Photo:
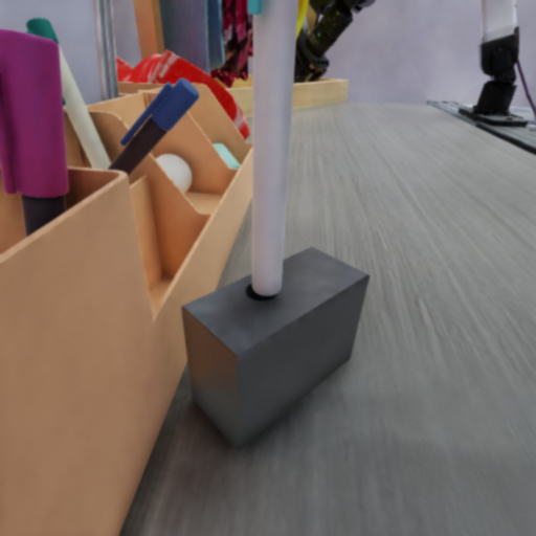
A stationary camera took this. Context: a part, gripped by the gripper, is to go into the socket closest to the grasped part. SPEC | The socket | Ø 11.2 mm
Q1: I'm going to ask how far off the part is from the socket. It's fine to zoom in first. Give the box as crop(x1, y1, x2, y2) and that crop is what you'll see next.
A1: crop(200, 180, 350, 330)
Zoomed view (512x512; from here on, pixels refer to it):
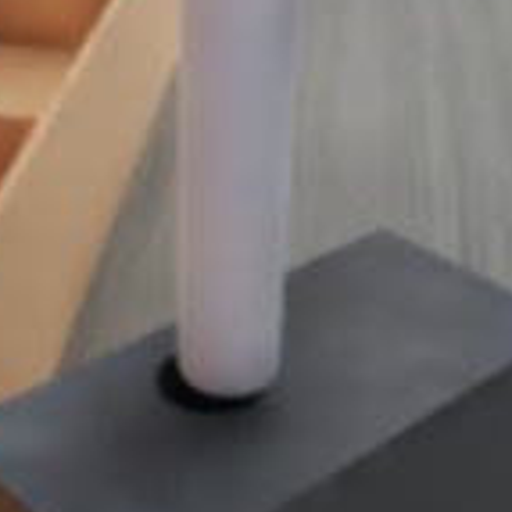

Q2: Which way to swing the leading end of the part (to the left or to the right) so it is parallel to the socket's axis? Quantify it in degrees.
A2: 0.6° left

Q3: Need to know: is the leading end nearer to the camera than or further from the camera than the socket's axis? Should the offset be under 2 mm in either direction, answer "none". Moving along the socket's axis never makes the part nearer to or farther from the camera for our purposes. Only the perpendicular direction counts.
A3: none

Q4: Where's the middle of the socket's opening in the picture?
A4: [211, 379]

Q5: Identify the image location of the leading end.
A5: [227, 371]

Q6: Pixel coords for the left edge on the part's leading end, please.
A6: [177, 370]

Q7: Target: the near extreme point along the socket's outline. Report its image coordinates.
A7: [209, 413]

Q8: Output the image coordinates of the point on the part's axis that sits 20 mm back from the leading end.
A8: [233, 191]

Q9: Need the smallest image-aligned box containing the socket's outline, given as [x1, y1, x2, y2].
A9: [154, 347, 267, 414]

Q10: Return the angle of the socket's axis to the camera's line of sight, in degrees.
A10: 53.9

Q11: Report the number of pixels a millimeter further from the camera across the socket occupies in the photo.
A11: 5.9

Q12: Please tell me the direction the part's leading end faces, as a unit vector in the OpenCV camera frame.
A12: [-0.03, 0.85, 0.53]
